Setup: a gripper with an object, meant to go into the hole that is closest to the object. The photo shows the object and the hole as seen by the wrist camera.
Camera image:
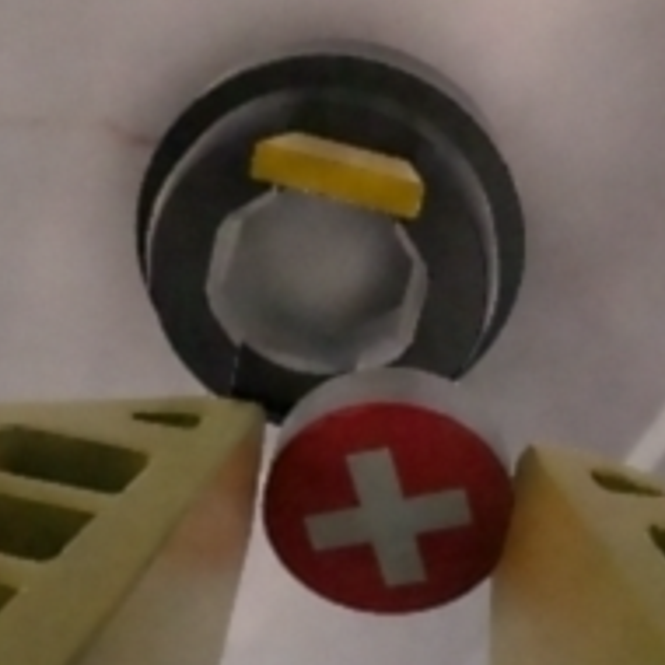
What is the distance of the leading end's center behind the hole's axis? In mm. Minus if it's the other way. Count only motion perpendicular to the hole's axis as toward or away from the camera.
1
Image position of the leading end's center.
[391, 471]
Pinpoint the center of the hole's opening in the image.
[312, 302]
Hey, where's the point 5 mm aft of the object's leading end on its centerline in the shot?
[389, 501]
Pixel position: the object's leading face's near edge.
[413, 367]
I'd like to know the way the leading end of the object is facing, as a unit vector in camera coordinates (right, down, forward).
[0.05, -0.35, 0.94]
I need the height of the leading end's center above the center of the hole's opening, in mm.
31 mm
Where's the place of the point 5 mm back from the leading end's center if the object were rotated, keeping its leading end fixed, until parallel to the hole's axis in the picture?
[388, 503]
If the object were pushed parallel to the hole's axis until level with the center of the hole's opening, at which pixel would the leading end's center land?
[403, 325]
